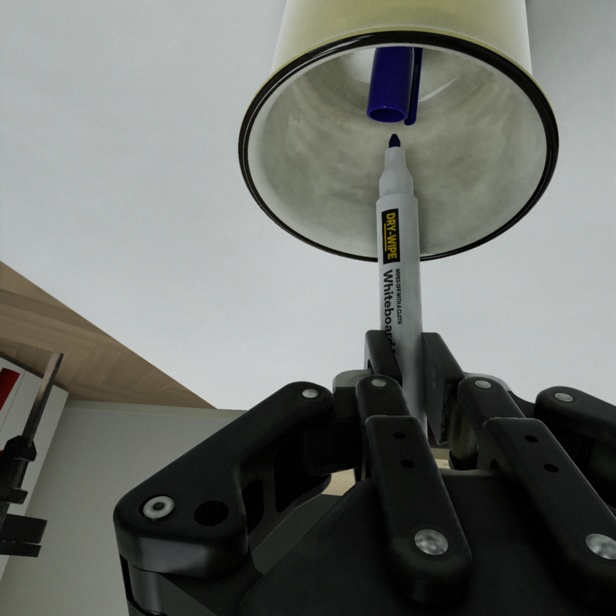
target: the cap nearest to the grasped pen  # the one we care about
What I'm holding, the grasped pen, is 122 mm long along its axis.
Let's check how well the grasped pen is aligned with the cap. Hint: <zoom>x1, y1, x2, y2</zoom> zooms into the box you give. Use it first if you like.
<zoom>340, 90, 450, 200</zoom>
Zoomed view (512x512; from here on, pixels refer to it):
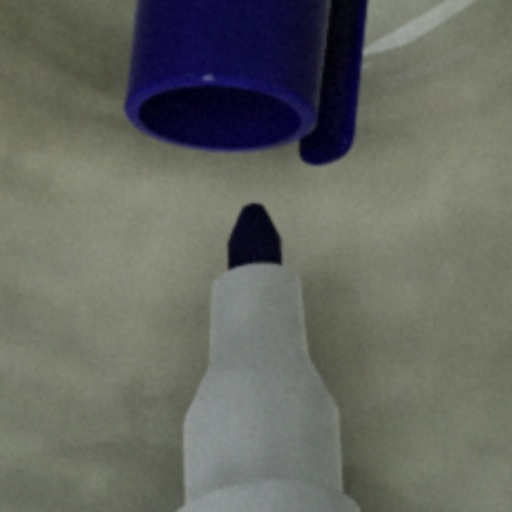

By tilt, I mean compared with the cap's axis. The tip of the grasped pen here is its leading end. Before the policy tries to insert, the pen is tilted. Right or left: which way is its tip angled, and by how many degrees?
Left, 8 degrees

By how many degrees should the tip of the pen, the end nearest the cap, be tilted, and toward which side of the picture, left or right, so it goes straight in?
8° to the right

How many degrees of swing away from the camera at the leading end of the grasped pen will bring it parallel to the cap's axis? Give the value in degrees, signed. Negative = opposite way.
-13

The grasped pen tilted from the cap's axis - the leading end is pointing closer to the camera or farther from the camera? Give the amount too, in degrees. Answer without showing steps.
Farther, 13 deg

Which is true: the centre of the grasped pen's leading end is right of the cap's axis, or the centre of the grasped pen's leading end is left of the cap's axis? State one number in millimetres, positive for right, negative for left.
4

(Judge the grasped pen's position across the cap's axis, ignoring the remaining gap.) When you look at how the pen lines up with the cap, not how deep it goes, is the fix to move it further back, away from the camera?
No

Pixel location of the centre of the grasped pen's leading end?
(252, 204)

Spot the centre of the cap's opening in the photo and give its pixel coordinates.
(219, 117)

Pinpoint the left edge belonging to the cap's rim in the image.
(137, 112)

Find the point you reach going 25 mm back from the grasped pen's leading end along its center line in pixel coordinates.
(263, 482)

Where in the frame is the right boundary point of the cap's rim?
(301, 123)

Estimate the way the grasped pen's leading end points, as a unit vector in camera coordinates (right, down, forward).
[0.01, -0.98, 0.22]

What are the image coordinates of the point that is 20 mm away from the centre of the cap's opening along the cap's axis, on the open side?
(190, 364)

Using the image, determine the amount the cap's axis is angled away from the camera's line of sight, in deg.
69 deg

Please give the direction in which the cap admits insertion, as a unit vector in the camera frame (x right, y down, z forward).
[0.11, -0.99, -0.03]

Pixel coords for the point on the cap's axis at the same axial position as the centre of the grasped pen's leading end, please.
(211, 182)

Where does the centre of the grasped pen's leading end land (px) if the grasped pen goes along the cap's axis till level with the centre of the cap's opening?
(260, 141)

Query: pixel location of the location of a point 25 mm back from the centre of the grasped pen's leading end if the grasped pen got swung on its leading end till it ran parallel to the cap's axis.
(217, 505)
